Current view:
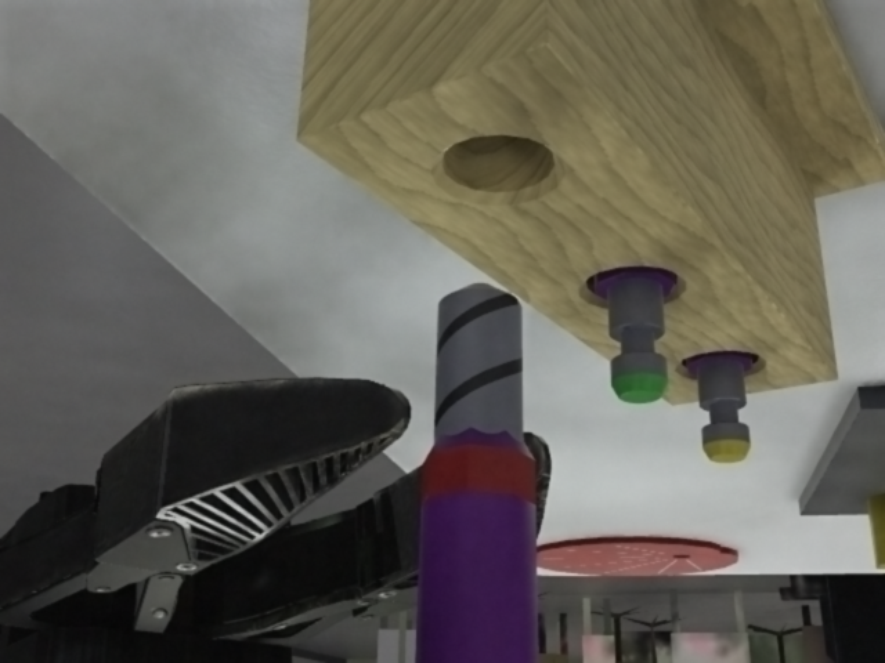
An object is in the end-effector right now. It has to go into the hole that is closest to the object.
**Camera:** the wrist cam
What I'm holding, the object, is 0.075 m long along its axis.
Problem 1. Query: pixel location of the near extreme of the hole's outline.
(498, 137)
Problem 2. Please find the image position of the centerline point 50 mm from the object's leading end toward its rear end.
(476, 651)
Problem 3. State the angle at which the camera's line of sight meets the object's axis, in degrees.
62.0 degrees
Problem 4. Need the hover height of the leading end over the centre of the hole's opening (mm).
17.1 mm
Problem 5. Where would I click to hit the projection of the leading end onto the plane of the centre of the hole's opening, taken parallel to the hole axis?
(481, 186)
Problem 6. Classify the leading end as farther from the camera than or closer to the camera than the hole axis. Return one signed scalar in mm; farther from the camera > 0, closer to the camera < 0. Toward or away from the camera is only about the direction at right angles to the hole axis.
3.9
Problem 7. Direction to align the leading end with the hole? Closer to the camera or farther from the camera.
closer
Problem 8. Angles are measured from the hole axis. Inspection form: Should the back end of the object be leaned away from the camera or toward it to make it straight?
The back end should be leaned 3.4° away from the camera.
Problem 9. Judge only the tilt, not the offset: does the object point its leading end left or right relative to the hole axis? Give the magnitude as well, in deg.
left, 0.1 degrees
